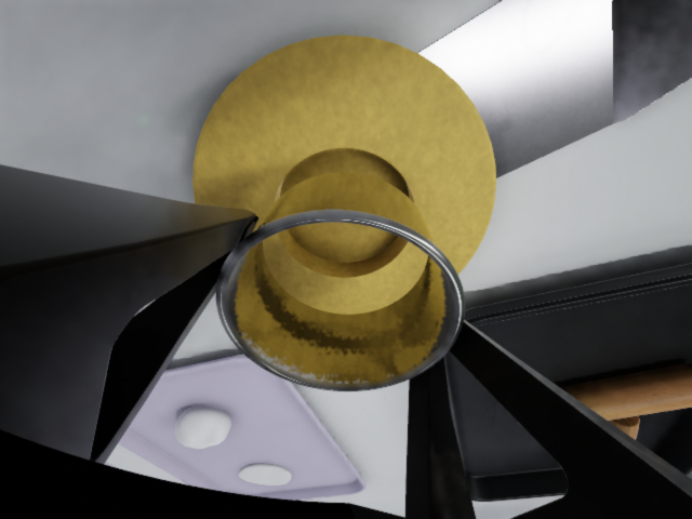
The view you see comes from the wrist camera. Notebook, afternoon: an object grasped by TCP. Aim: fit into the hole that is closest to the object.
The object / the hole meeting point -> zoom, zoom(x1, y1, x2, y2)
zoom(170, 70, 470, 370)
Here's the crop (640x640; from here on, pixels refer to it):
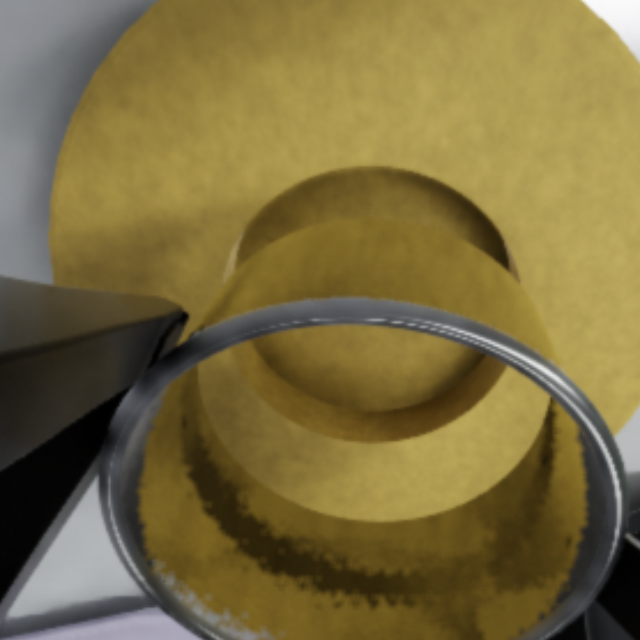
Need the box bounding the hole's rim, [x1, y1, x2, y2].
[220, 166, 522, 442]
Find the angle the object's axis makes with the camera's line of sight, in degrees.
34
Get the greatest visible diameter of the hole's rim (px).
302
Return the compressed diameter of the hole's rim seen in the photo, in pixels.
275
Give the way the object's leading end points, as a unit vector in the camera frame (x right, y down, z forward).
[0.05, -0.57, 0.82]
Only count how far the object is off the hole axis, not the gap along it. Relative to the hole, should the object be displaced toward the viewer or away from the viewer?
Toward the viewer
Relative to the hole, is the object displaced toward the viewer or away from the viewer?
Away from the viewer
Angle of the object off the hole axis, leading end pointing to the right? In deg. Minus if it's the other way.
2
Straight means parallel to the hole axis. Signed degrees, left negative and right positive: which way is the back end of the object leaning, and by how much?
-2°
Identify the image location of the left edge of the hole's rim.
(221, 320)
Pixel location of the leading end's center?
(372, 396)
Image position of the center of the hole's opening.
(371, 324)
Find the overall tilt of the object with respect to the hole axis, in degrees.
2
